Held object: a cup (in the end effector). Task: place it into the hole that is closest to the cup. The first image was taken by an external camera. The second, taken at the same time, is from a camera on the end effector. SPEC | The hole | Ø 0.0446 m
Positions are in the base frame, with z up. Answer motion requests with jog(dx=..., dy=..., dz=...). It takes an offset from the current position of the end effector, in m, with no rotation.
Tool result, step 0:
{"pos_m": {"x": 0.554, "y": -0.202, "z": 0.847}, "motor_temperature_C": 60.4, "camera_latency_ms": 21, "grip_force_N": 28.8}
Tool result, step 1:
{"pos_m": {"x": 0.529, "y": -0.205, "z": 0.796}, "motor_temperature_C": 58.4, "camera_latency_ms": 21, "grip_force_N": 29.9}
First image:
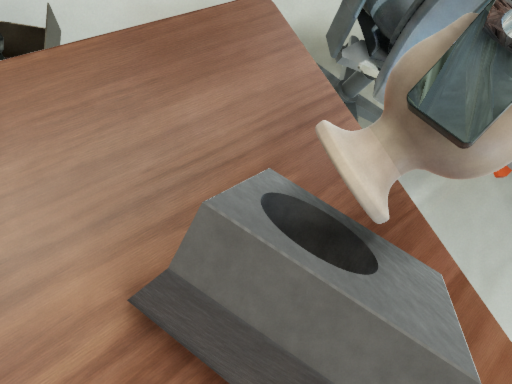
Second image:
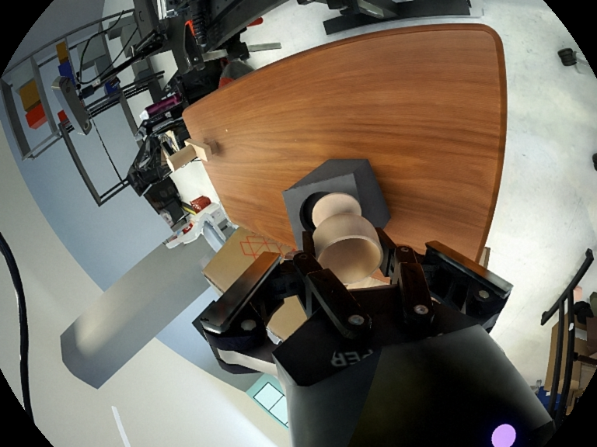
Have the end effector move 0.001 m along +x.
jog(dx=0.001, dy=0.000, dz=0.000)
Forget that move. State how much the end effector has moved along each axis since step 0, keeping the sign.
{"x": -0.025, "y": -0.003, "z": -0.051}
